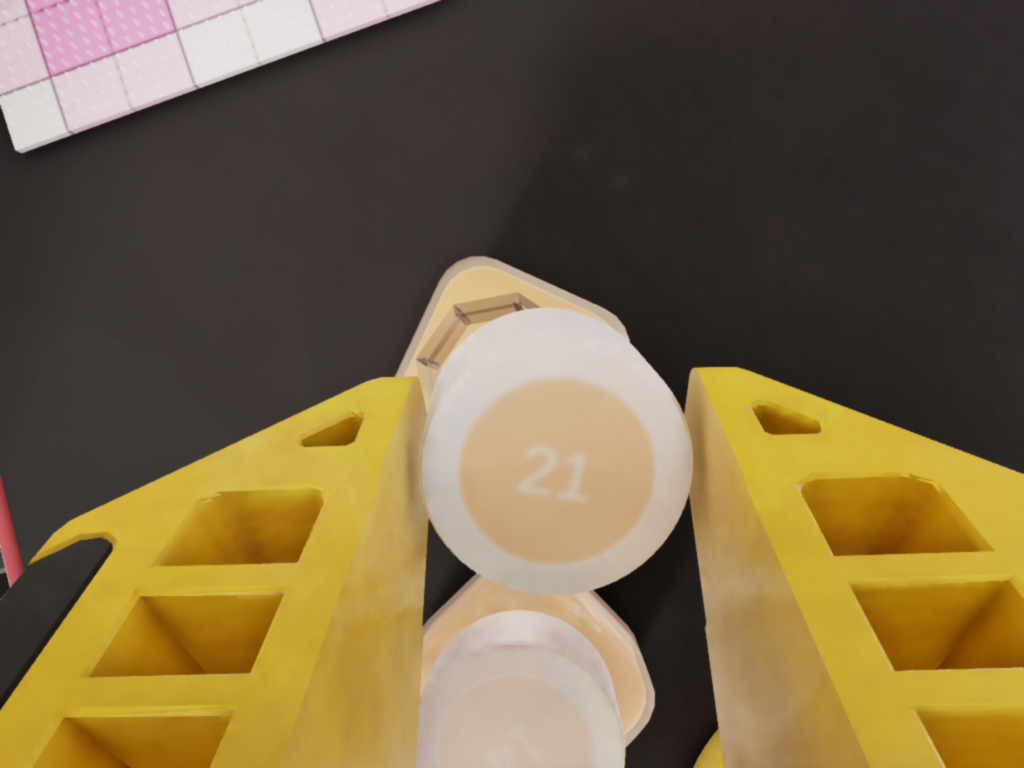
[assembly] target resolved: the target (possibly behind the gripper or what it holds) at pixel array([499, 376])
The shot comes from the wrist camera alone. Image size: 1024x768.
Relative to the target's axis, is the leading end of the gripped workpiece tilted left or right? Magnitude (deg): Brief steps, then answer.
Leading end at (544, 421)
10 mm back along its center line: (550, 446)
If it were straight, that would be at (544, 423)
The difference has a component of 6.6 px right
At about 9.0 px/mm, that's 6.6 / 9.0 = 0.7 mm
Its rear end leans asin(0.7 / 10) = 4° that way, so its leading end points left
=> Left, 4°
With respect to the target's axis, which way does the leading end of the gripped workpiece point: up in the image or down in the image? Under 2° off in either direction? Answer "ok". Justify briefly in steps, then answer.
Leading end at (544, 421)
10 mm back along its center line: (550, 446)
If it were straight, that would be at (544, 423)
The difference has a component of 23.8 px down in the image
At about 9.0 px/mm, that's 23.8 / 9.0 = 2.6 mm
Its rear end leans asin(2.6 / 10) = 15° that way, so its leading end points up in the image
=> Up
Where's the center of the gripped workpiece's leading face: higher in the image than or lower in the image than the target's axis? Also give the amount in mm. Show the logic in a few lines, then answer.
Leading end at (544, 421), target at (499, 376)
Gap along the axis ≈ 9.1 mm
Pushed straight on, it lands at (545, 421)
Its miss has a component of 44.2 px down in the image
Scale that way ≈ 7.5 px/mm
Offset = 44.2 / 7.5 = 5.9 mm
=> Lower, 5.9 mm
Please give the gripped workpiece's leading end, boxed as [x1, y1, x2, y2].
[429, 307, 659, 529]
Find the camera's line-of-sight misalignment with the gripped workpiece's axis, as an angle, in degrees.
16°
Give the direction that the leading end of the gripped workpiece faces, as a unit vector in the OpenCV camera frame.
[-0.03, -0.23, 0.97]
